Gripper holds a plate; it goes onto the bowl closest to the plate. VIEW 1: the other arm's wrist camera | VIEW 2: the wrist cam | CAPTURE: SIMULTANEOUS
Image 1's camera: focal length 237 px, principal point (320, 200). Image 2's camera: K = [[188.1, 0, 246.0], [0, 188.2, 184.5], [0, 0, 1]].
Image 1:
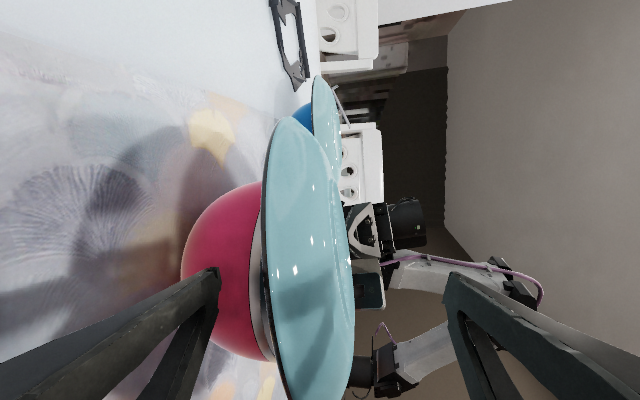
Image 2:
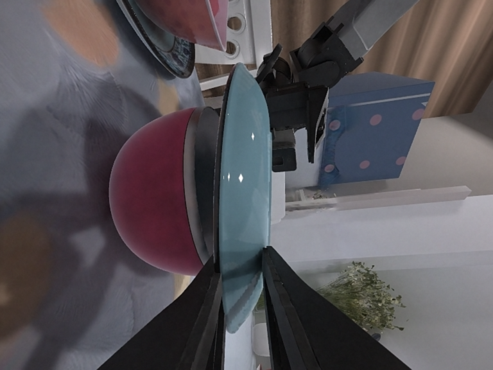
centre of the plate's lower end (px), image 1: (314, 251)
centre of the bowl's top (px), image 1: (297, 261)
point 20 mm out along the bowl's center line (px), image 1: (324, 262)
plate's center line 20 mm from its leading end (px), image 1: (342, 248)
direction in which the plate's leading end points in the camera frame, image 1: [-0.98, 0.15, 0.15]
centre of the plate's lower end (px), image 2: (243, 193)
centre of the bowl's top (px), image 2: (224, 189)
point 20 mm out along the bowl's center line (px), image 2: (249, 186)
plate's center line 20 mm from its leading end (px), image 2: (268, 194)
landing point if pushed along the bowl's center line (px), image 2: (227, 195)
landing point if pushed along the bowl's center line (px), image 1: (295, 251)

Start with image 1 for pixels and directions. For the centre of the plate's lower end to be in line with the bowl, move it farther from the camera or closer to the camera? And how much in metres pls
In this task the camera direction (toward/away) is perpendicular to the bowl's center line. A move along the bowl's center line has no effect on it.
Can't tell exactly from this view: somewhere between 0.002 m closer and 0.008 m farther. I'd look again from closer, or from another side.

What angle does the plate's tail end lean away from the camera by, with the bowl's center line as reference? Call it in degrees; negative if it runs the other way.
1.9

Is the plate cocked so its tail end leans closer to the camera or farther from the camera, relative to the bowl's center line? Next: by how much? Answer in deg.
farther, 1.9°

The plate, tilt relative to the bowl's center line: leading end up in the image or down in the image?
down

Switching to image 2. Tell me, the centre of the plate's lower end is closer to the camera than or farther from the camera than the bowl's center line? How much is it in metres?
farther, 0.008 m

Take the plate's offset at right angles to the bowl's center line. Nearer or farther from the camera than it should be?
farther
